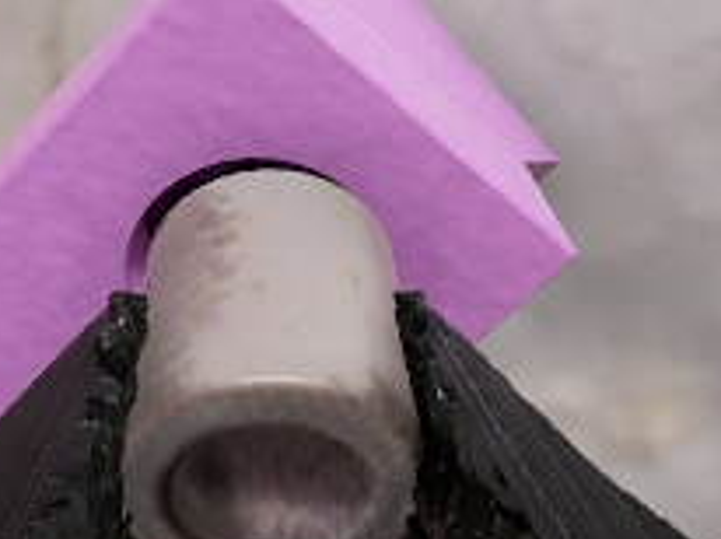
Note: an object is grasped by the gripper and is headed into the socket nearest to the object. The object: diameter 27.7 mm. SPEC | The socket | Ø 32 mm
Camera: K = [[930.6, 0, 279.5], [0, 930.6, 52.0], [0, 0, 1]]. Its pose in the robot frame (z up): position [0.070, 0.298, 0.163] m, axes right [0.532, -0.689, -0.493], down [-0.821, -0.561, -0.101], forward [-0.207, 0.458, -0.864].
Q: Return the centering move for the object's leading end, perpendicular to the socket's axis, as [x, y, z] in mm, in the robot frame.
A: [-5.3, -0.9, -1.1]

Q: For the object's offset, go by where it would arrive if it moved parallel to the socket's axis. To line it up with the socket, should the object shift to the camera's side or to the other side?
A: the other side

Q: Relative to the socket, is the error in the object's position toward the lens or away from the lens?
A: Toward the lens

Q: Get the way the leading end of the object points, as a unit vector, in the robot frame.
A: [0.20, 0.68, -0.70]

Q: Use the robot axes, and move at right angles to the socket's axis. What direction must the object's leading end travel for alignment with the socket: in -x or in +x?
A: -x

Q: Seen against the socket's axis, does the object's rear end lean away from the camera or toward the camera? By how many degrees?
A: Away, 9 deg

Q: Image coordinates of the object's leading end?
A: (270, 266)

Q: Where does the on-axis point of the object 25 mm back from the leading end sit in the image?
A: (271, 453)

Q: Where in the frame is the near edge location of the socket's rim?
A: (255, 157)

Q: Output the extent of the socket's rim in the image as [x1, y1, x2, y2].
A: [124, 158, 387, 386]

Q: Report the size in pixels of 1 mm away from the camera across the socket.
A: 7.1

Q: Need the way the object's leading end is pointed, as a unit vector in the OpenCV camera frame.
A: [-0.01, -0.48, 0.88]

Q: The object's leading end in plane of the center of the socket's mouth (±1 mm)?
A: No

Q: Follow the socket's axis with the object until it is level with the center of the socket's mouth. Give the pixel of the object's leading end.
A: (269, 239)

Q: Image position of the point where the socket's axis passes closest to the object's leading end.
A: (255, 305)

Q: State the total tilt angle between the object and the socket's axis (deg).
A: 9 deg
